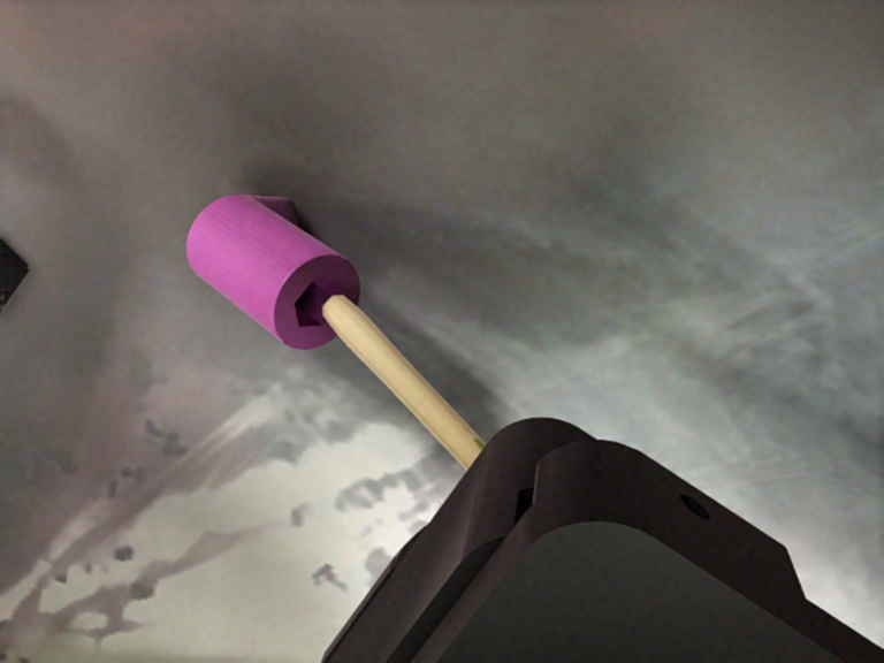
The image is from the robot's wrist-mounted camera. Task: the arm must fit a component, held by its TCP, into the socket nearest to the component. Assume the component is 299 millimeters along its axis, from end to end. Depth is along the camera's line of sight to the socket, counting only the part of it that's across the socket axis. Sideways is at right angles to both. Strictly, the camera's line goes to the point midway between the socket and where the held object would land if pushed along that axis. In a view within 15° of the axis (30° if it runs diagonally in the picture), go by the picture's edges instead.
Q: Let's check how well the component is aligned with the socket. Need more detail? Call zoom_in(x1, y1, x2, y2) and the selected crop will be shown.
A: zoom_in(260, 220, 460, 420)
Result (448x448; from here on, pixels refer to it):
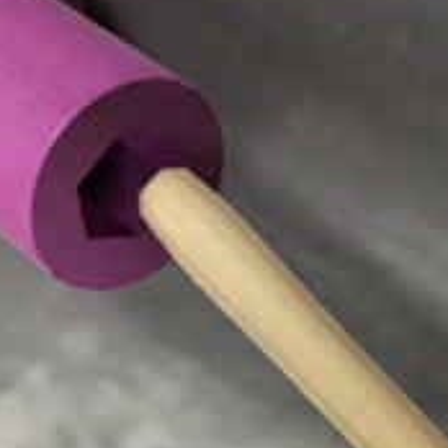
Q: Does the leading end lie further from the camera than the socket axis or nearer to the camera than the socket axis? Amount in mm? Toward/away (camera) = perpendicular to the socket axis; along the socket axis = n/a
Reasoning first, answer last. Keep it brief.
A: Leading end at (155, 183), socket at (130, 186)
Gap along the axis ≈ 1.5 mm
Pushed straight in, it lands at (146, 176)
Its miss has a component of 7.6 px further from the camera
Scale that way ≈ 7.77 px/mm
Offset = 7.6 / 7.77 = 1.0 mm
Answer: 1.0 mm further
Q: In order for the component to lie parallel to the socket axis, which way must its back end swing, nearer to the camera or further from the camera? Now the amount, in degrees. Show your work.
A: Leading end at (155, 183)
30 mm back along its center line: (350, 389)
If it were straight, that would be at (358, 325)
The difference has a component of 37.8 px further from the camera
At about 7.36 px/mm, that's 37.8 / 7.36 = 5.1 mm
Its back end leans asin(5.1 / 30) = 10° that way, so its leading end points nearer to the camera
Answer: 10° nearer
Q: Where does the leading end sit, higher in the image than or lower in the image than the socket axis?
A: Higher
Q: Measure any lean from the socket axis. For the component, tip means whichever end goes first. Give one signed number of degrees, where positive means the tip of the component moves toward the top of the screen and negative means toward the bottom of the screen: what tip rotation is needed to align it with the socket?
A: -9
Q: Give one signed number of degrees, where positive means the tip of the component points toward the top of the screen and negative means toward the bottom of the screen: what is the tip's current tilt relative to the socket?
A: 9
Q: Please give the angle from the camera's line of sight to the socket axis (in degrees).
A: 44
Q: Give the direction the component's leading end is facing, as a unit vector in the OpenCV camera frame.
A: [-0.62, -0.61, 0.50]
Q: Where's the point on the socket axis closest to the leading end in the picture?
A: (139, 192)
